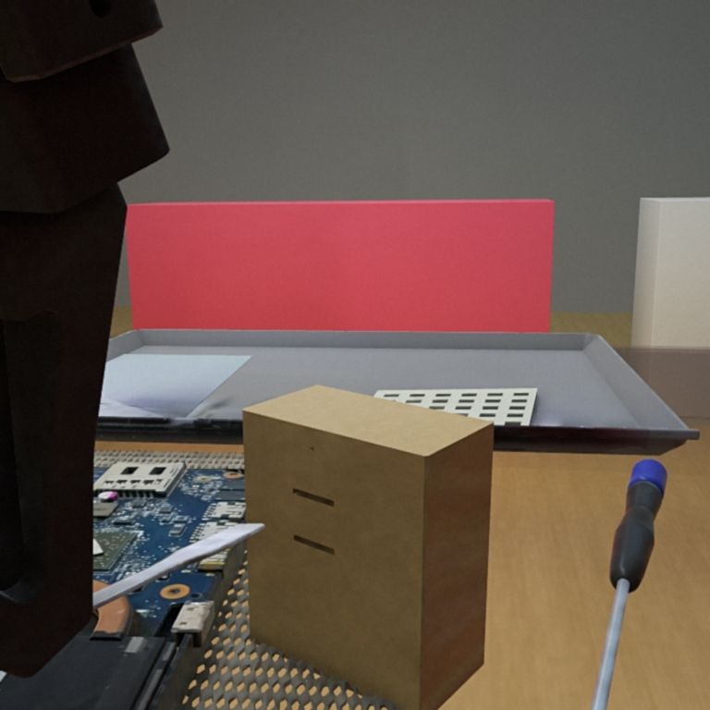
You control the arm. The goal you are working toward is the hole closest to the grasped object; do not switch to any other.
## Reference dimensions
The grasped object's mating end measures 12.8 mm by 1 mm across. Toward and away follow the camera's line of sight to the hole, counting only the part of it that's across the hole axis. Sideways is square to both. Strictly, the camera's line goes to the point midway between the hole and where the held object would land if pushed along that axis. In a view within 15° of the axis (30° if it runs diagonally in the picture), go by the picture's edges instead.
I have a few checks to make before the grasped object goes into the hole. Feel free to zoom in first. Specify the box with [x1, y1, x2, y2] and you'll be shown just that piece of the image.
[60, 400, 370, 710]
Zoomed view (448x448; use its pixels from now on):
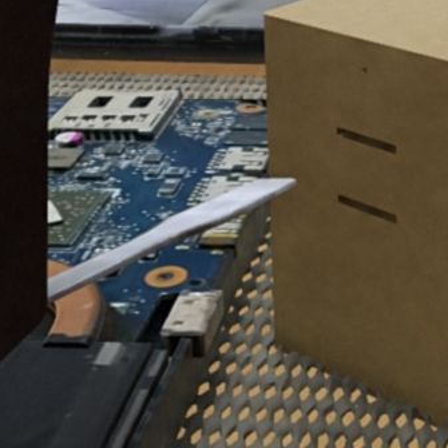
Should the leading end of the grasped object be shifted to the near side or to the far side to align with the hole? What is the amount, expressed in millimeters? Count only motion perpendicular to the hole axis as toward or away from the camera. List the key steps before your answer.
Leading end at (281, 179), hole at (365, 140)
Gap along the axis ≈ 19.8 mm
Pushed straight in, it lands at (363, 140)
Its miss has a component of 2.2 px to the far side
Scale that way ≈ 4.11 px/mm
Offset = 2.2 / 4.11 = 0.5 mm
Answer: near side, 0.5 mm
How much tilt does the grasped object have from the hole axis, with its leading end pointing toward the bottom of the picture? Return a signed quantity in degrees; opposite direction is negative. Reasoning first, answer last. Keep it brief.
Leading end at (281, 179)
30 mm back along its center line: (126, 254)
If it were straight, that would be at (126, 254)
The difference has a component of 0.4 px toward the top of the picture
At about 7.37 px/mm, that's 0.4 / 7.37 = 0.1 mm
Its rear end leans asin(0.1 / 30) = 0° that way
Answer: 0
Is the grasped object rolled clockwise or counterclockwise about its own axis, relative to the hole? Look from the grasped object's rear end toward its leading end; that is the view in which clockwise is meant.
counterclockwise
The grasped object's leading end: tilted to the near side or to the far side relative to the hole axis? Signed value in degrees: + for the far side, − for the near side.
0
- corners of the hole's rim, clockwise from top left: (336, 126), (396, 145), (396, 154), (336, 135)
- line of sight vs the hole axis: 46°
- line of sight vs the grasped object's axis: 50°
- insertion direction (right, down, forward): [0.61, -0.18, 0.77]
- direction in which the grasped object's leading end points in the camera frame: [0.61, -0.17, 0.78]
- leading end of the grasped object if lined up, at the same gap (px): (283, 180)
